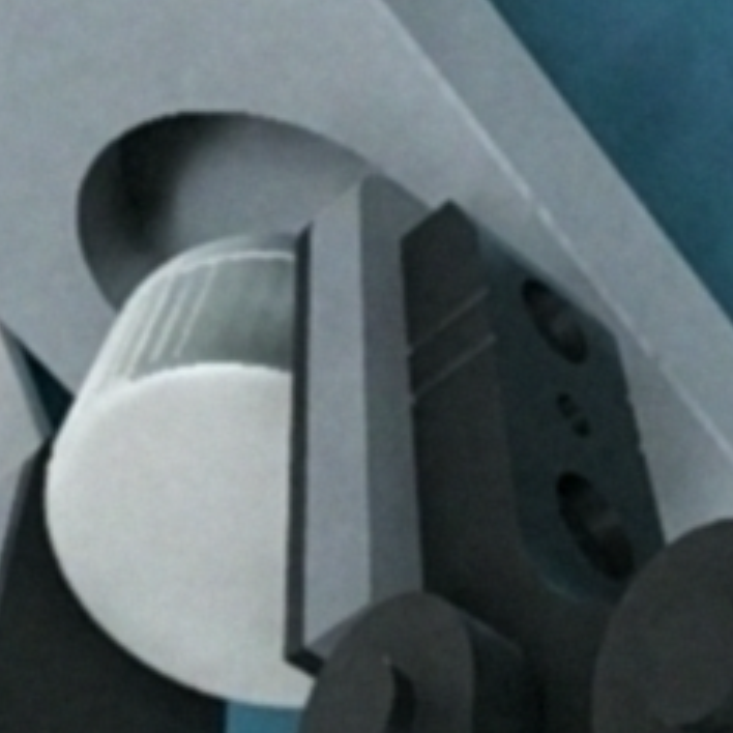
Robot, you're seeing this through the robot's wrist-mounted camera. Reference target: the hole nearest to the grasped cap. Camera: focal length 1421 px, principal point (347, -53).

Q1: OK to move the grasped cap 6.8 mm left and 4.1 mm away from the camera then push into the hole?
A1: Not yet. Tilt the grasped cap's tail end 2.3 degrees left and 14.5 degrees away from the camera, pivoting on its leading end. Then make that move, and push it straight in.
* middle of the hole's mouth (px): (266, 274)
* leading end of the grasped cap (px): (295, 403)
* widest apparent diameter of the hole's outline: 415 px
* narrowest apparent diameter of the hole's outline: 274 px
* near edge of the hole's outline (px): (322, 135)
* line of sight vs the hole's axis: 50.0 degrees
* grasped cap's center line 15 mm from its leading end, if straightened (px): (233, 562)
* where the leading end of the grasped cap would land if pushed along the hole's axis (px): (345, 277)
